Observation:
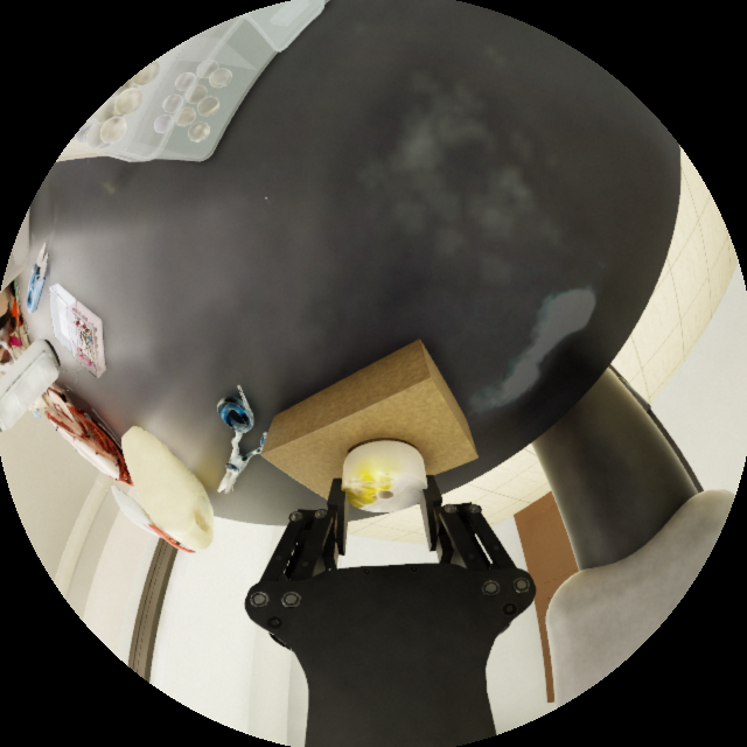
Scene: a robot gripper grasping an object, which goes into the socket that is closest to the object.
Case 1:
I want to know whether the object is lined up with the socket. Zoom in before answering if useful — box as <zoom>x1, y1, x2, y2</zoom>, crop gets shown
<zoom>300, 380, 470, 550</zoom>
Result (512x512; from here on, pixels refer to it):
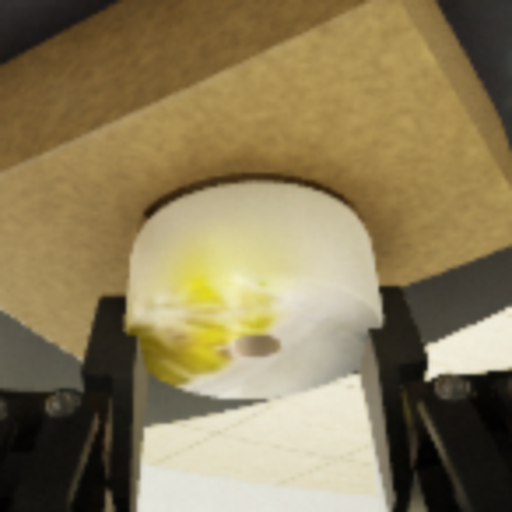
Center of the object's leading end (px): [251, 256]
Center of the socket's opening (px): [249, 245]
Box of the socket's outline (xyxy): [132, 173, 365, 303]
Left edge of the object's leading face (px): [133, 258]
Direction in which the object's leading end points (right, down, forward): [-0.01, -0.56, 0.83]
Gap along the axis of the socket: 4.5 mm
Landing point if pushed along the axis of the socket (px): [251, 235]
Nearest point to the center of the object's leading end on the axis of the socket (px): [250, 266]
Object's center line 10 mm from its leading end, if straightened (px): [252, 305]

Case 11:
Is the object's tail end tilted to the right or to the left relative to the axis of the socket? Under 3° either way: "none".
none

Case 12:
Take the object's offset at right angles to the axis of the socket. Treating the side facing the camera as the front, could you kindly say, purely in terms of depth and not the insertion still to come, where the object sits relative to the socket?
In front of it

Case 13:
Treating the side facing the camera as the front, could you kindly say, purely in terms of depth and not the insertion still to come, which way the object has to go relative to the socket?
Toward the back
